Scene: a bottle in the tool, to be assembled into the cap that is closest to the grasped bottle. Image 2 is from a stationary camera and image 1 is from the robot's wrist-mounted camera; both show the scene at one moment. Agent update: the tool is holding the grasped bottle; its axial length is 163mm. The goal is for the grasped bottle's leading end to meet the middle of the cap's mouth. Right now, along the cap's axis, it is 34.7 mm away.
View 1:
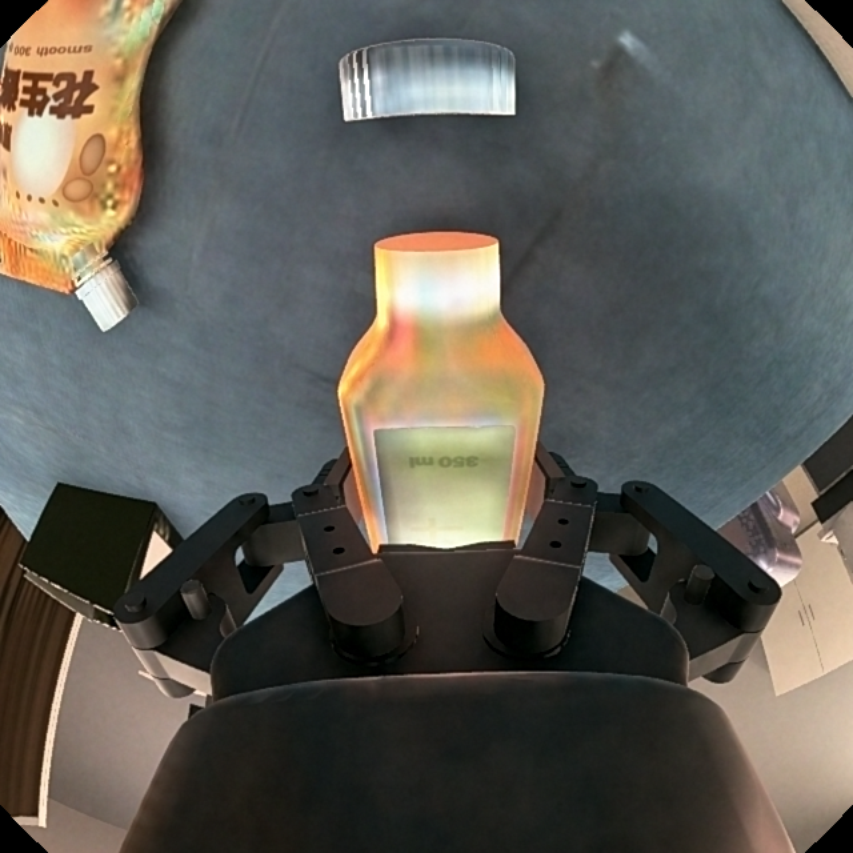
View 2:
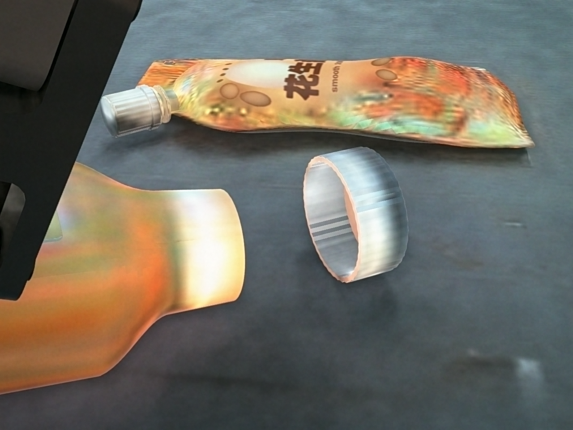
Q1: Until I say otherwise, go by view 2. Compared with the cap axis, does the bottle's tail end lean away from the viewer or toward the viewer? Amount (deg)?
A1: Toward, 5.1°

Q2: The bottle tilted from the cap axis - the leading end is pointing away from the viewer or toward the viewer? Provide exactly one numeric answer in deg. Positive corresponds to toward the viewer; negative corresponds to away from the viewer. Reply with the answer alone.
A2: -5.1

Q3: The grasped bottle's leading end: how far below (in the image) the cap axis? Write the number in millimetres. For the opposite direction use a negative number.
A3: -0.2

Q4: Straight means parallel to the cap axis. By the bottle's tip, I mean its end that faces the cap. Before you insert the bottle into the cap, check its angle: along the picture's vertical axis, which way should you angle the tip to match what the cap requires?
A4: Up

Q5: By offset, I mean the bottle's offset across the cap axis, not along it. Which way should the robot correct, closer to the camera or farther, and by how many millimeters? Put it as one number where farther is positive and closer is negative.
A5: +0.6 mm

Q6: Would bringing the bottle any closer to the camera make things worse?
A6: Yes

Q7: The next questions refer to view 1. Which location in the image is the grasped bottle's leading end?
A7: (436, 240)

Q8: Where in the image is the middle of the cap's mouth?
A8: (429, 113)

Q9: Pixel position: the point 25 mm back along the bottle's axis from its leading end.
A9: (439, 324)

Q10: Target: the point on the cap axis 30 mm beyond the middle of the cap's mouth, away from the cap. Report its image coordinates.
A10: (434, 223)

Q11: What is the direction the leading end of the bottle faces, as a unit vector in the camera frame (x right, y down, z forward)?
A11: [-0.04, -0.81, -0.59]

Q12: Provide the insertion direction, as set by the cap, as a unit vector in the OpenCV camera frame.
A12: [-0.04, -0.71, -0.71]

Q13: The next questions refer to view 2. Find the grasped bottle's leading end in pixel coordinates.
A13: (224, 245)

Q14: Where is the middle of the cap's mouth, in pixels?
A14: (330, 219)

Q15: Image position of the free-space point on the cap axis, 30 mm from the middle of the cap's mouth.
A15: (239, 242)

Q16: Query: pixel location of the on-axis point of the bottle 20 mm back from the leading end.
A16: (157, 252)

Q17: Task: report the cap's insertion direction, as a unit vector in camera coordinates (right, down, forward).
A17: [0.92, -0.22, 0.33]

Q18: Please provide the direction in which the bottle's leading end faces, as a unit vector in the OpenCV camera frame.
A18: [0.91, -0.09, 0.41]

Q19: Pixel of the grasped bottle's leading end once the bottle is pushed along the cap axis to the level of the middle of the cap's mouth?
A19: (330, 218)

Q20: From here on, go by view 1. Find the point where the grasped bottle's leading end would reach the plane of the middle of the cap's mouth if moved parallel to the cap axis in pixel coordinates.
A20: (431, 113)
